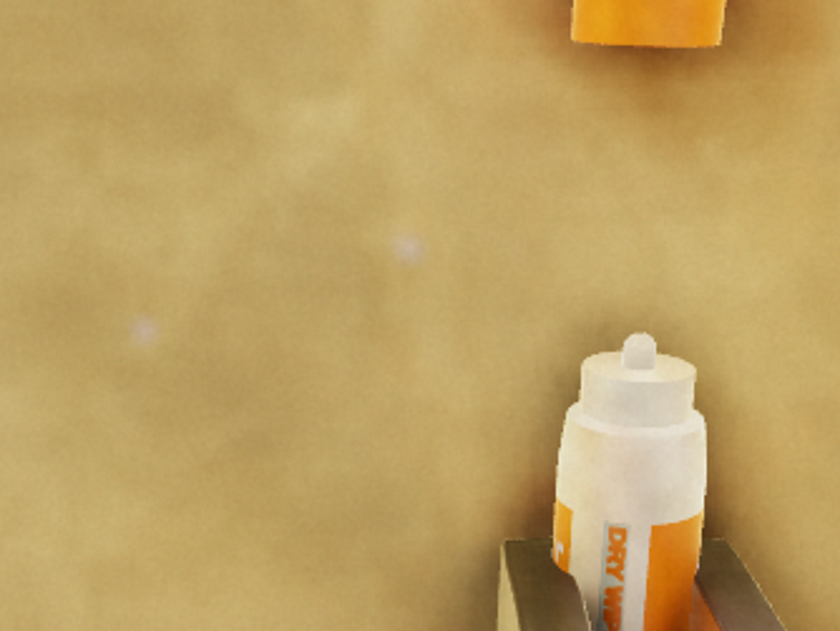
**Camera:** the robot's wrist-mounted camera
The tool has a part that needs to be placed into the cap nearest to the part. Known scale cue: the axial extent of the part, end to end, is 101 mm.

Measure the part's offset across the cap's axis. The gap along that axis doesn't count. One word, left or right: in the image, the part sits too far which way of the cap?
right
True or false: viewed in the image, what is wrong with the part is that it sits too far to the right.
True
